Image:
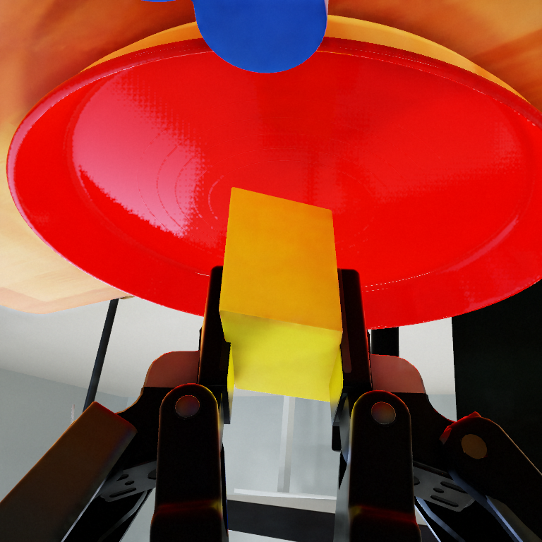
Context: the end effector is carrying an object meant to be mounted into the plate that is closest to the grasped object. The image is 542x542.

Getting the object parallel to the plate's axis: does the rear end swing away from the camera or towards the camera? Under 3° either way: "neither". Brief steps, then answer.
If it were straight, the object would be seen about 63° from end-on
It's seen about 48° from end-on
Its rear end leans 63 - 48 = 15° towards the camera, so its leading end points away from the camera
So: away
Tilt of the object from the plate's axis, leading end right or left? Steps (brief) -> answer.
Leading end at (283, 245)
30 mm back along its center line: (283, 330)
If it were straight, that would be at (275, 342)
The difference has a component of 7.0 px right
At about 3.73 px/mm, that's 7.0 / 3.73 = 1.9 mm
Its rear end leans asin(1.9 / 30) = 4° that way, so its leading end points left
So: left
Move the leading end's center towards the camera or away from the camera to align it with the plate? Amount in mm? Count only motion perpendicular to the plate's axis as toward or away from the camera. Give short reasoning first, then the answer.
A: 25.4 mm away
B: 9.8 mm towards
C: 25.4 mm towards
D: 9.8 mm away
Leading end at (283, 245), plate at (288, 255)
Gap along the axis ≈ 8.8 mm
Pushed straight in, it lands at (285, 219)
Its miss has a component of 35.3 px towards the camera
Scale that way ≈ 1.39 px/mm
Offset = 35.3 / 1.39 = 25.4 mm
So: A
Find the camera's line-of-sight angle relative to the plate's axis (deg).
65°
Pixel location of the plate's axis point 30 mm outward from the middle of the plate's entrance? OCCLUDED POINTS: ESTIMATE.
(281, 337)
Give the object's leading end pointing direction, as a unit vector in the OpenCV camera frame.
[0.02, -0.78, 0.63]
